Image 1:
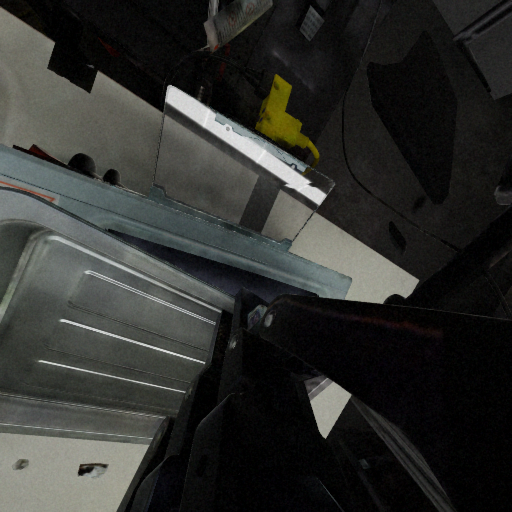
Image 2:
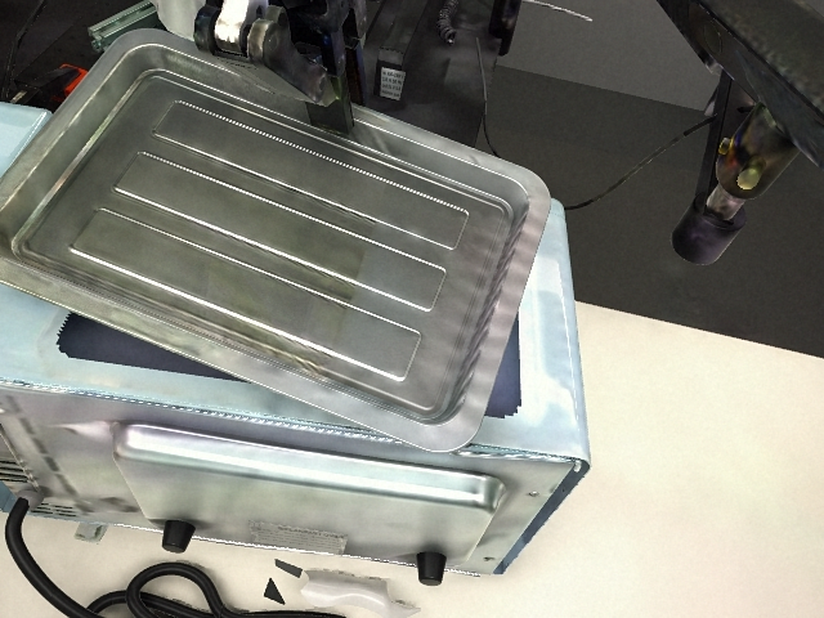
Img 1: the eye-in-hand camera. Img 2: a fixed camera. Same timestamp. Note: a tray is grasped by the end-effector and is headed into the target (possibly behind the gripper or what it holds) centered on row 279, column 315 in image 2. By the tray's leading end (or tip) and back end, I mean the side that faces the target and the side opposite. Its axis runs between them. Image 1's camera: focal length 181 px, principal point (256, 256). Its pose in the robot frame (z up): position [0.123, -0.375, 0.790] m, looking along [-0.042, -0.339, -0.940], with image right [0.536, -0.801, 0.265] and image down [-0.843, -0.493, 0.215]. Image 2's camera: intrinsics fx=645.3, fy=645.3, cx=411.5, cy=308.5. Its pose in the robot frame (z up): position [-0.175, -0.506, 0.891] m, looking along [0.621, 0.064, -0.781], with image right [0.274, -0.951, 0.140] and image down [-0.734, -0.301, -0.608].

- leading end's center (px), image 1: (184, 366)
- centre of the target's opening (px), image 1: (208, 331)
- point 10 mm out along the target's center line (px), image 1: (208, 338)
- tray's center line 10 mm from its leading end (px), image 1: (181, 381)
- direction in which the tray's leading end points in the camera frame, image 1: [-0.19, -0.42, 0.89]
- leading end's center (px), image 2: (280, 228)
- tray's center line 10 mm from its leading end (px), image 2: (279, 217)
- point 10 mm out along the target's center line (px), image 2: (316, 266)
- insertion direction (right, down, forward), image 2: [-0.14, 0.61, 0.78]
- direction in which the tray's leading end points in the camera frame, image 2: [-0.13, 0.42, 0.90]
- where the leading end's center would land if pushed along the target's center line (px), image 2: (281, 282)
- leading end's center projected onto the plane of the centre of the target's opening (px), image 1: (188, 333)

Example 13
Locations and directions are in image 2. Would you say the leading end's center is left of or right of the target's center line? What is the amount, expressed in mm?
left, 17.4 mm

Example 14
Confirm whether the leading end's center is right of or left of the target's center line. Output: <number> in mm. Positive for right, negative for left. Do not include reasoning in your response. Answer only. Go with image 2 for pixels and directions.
-17.4

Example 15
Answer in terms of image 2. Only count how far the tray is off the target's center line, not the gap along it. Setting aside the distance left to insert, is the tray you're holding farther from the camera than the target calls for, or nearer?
Nearer

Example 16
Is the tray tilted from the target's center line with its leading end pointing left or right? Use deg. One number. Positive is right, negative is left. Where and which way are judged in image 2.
2

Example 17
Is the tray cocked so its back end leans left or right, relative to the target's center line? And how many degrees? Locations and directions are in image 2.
left, 2 degrees

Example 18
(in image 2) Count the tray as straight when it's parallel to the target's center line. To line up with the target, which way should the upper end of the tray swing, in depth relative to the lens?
Away from the lens

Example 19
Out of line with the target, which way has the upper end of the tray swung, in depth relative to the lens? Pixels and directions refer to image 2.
Toward the lens

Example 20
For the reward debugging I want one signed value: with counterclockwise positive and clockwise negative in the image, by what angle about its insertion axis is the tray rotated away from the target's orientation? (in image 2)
-14°

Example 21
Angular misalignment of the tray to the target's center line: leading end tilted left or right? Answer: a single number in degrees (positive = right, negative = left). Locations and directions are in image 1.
3

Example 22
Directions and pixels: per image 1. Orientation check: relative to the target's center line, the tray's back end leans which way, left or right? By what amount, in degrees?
left, 3 degrees

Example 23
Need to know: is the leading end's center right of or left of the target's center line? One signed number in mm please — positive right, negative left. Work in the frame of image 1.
-17.5

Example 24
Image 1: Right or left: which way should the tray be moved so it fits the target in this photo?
right
